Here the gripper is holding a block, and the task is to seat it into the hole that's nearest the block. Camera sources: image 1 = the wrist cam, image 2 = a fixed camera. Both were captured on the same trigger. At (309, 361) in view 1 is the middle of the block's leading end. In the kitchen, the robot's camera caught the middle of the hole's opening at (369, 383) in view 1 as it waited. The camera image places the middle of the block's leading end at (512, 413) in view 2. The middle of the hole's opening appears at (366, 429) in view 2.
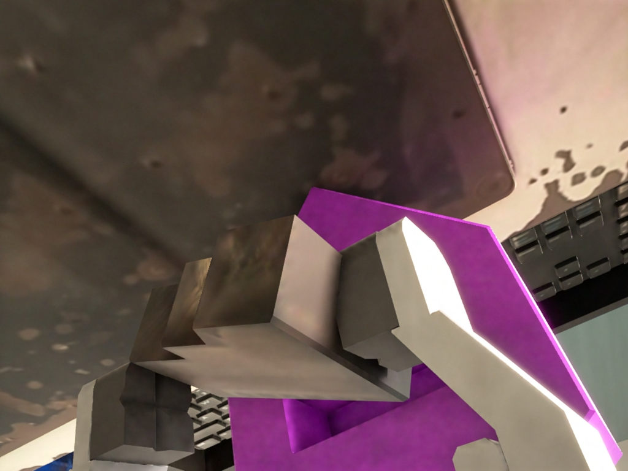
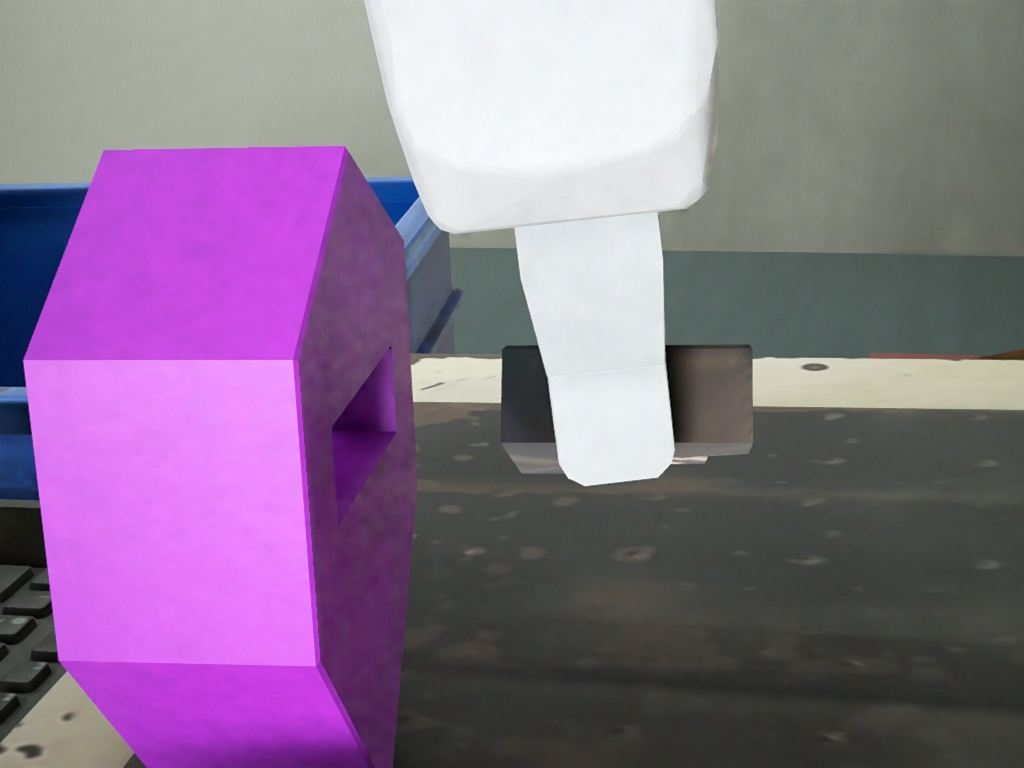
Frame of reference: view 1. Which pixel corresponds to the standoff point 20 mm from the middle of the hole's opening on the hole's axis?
(328, 356)

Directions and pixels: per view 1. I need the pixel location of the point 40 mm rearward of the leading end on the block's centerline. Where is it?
(165, 285)

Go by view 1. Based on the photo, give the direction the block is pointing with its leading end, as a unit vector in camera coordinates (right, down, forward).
[0.58, 0.47, 0.67]

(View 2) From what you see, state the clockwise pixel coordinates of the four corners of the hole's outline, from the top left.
(391, 344), (396, 431), (338, 526), (331, 427)

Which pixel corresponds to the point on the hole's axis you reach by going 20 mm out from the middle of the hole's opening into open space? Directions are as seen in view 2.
(479, 430)

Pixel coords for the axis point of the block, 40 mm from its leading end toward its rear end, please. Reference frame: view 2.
(743, 414)

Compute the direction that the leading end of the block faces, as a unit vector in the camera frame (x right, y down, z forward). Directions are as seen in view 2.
[-1.00, 0.00, 0.08]

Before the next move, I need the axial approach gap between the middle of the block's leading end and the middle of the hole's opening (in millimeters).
25.7 mm

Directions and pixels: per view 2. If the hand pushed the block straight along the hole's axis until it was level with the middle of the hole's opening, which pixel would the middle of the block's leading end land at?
(368, 413)

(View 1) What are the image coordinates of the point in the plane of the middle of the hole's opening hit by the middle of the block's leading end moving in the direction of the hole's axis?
(364, 395)

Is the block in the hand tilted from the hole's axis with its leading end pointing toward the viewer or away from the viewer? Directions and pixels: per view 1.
Toward

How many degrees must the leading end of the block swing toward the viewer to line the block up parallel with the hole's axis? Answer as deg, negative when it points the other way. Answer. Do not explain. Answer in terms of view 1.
-3

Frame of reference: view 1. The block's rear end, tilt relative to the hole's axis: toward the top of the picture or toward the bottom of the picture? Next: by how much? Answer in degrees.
Down, 2°

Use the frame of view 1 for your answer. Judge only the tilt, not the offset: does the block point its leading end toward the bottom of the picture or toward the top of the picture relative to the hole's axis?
Up

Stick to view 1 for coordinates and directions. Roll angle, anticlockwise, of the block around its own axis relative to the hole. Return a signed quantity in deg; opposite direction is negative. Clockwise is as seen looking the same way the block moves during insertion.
-25

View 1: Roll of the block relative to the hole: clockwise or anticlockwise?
Clockwise

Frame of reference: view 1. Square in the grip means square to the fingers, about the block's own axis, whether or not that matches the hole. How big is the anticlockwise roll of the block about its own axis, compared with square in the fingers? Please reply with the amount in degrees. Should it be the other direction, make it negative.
-20

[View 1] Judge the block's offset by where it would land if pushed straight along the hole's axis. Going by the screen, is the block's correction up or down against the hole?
The correction is up on the screen.
